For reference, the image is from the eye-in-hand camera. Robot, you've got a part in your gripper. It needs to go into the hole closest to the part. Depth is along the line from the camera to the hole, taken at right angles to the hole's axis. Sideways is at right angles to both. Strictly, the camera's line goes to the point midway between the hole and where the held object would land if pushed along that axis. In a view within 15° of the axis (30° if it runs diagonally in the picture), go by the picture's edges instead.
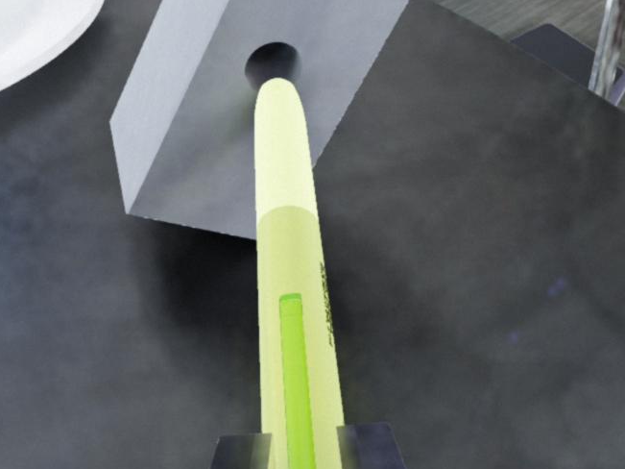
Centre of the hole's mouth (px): (273, 68)
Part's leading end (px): (277, 91)
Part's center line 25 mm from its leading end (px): (281, 151)
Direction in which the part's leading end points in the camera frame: [-0.08, -0.58, 0.81]
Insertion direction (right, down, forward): [-0.30, -0.55, 0.78]
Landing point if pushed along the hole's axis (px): (275, 87)
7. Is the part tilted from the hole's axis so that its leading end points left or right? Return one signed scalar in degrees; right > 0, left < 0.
12
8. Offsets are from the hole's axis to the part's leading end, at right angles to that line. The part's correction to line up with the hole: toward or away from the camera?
Toward
